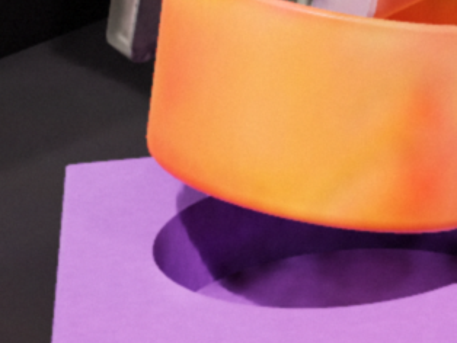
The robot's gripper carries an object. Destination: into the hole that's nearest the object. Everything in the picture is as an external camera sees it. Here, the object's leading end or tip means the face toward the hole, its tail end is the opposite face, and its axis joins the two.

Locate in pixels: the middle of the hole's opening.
(338,233)

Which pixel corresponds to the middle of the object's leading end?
(318,181)

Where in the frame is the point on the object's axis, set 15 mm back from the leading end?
(334,92)

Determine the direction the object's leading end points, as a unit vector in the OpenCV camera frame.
[-0.15, 0.96, 0.23]

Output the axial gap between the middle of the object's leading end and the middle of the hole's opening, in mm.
7.6

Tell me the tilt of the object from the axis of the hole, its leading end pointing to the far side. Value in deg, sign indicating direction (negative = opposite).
-6

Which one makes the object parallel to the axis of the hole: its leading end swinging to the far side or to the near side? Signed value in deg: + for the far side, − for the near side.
6

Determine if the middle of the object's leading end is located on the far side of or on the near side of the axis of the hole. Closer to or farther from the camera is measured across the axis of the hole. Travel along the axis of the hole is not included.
far side

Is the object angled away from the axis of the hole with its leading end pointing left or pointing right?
left

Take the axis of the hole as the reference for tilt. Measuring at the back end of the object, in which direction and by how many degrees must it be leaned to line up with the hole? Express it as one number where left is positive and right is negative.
+15°
